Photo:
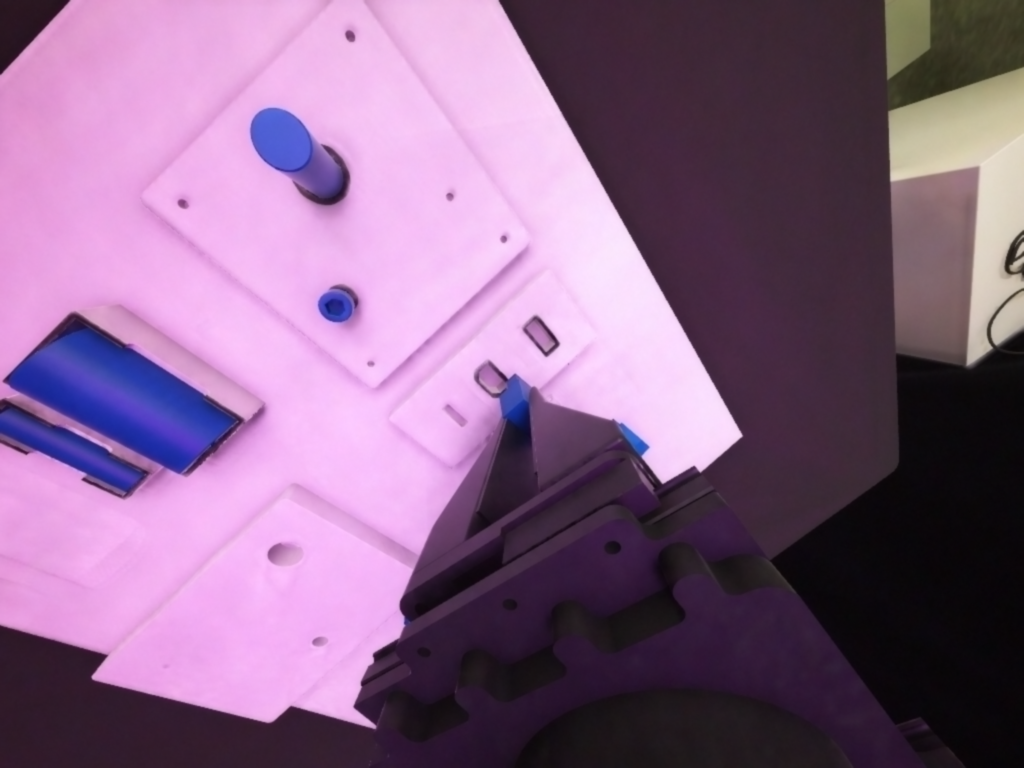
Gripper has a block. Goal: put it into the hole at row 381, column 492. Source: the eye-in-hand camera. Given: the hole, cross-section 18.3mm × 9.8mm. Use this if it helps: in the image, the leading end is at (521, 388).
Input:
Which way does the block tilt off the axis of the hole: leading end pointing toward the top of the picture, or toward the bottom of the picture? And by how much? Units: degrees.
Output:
11 degrees up
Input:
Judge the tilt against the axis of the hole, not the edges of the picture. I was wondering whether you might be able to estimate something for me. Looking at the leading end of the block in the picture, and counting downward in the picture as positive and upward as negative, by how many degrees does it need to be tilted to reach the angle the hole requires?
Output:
+11°
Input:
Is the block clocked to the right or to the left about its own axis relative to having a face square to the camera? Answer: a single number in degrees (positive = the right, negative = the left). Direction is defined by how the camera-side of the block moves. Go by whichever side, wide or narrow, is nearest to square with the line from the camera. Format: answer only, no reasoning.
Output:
-30
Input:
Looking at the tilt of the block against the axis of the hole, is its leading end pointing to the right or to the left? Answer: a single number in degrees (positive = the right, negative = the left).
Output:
7
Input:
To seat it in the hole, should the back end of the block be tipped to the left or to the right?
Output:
right
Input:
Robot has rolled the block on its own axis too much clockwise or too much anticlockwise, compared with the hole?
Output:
anticlockwise
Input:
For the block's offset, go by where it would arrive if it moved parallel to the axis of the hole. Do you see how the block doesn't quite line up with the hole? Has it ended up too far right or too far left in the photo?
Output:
It's ended up too far right.
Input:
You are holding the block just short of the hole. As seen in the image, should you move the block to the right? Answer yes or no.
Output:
No
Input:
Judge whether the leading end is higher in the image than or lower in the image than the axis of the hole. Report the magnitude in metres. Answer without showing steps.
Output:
0.006 m higher
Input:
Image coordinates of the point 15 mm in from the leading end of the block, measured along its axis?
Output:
(526, 406)
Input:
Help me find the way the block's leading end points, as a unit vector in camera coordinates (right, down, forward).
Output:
[-0.12, -0.51, 0.85]
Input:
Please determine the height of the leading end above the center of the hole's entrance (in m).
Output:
0.030
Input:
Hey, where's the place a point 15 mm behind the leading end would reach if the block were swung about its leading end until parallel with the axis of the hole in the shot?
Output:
(530, 400)
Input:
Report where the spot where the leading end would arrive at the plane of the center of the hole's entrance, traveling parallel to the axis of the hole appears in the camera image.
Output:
(506, 370)
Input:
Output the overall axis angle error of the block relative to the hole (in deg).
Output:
13
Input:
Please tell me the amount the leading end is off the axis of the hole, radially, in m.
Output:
0.010
